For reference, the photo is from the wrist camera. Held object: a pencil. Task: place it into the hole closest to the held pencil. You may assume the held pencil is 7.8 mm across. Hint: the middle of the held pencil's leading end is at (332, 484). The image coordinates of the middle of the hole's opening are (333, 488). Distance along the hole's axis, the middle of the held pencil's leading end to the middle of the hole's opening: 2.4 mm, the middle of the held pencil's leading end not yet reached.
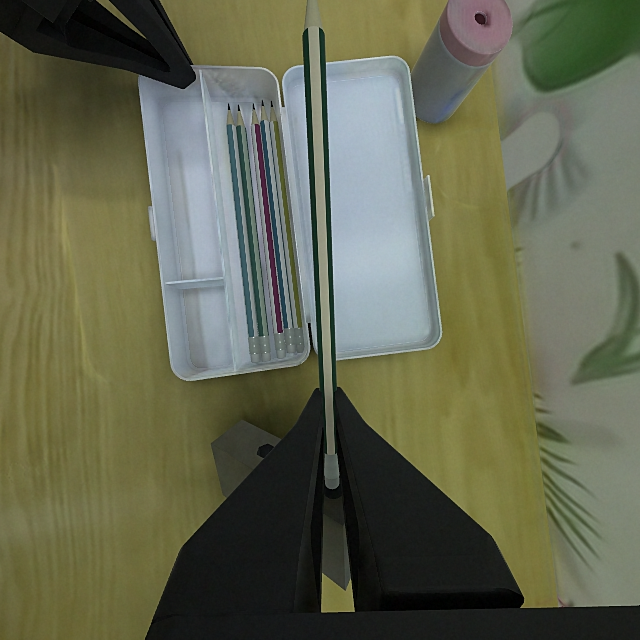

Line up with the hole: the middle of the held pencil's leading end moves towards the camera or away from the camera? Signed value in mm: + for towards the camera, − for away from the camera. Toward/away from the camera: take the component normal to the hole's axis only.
+0.1
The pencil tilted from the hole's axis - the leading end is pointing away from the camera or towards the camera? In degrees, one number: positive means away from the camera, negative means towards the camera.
-7
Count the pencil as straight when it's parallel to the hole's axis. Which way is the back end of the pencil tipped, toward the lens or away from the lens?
Away from the lens
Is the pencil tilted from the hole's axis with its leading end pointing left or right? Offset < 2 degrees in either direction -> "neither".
neither
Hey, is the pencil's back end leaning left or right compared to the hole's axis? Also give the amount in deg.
1 degree right
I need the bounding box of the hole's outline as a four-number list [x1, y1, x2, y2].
[322, 477, 344, 499]
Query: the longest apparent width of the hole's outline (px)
22
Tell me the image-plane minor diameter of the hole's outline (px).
21
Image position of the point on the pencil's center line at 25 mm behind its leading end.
(330, 435)
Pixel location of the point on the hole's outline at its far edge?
(332, 477)
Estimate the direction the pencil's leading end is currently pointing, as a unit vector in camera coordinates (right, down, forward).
[0.04, 0.98, 0.19]
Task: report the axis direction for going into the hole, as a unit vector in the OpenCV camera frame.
[0.05, 0.95, 0.31]
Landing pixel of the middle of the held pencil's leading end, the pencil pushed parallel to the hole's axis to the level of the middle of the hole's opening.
(332, 488)
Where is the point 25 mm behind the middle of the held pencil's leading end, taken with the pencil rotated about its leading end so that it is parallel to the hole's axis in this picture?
(329, 440)
